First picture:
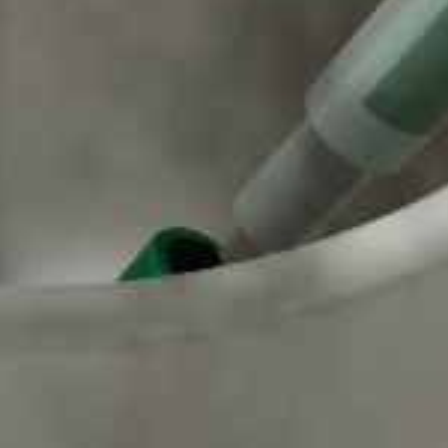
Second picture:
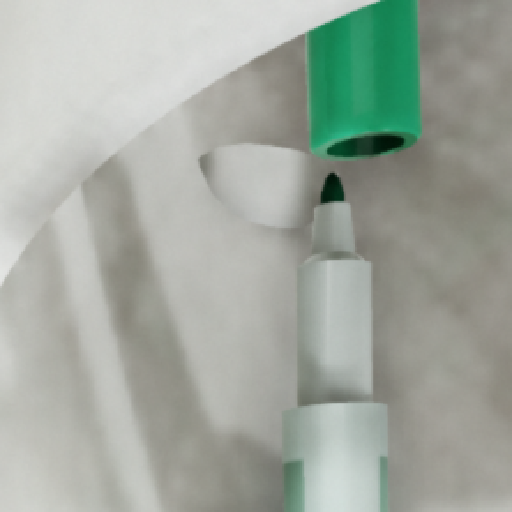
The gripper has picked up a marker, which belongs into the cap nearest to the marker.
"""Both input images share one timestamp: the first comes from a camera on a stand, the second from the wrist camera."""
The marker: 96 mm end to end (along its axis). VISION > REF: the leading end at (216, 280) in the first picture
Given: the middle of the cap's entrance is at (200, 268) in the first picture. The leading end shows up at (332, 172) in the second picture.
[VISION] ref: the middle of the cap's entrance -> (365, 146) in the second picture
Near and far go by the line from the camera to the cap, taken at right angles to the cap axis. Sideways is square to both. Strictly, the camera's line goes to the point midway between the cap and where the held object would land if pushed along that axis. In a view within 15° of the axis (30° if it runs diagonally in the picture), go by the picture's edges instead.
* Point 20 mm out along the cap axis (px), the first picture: (326, 124)
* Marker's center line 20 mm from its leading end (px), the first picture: (345, 138)
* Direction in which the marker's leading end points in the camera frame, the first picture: [-0.45, 0.62, 0.64]
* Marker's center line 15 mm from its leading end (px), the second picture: (333, 338)
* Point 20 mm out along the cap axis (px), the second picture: (371, 367)
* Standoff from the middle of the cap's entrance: 2.1 mm
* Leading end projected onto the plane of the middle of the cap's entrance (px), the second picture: (331, 149)
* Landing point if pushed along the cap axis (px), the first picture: (203, 294)

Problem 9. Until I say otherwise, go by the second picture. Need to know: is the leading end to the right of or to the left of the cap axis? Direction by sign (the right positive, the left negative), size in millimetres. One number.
-3.1

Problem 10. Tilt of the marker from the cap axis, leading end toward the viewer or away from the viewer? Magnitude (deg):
1° away

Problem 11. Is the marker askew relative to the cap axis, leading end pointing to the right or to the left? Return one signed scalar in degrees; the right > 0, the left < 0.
1

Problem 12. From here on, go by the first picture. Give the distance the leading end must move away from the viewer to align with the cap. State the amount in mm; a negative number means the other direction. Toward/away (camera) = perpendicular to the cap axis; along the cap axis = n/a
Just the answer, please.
2.5

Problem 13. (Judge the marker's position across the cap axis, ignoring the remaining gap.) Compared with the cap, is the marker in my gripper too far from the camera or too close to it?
It's too close to the camera.

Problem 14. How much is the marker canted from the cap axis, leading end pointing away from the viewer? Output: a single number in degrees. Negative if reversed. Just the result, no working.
2

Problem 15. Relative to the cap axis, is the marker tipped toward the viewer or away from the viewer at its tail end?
Toward
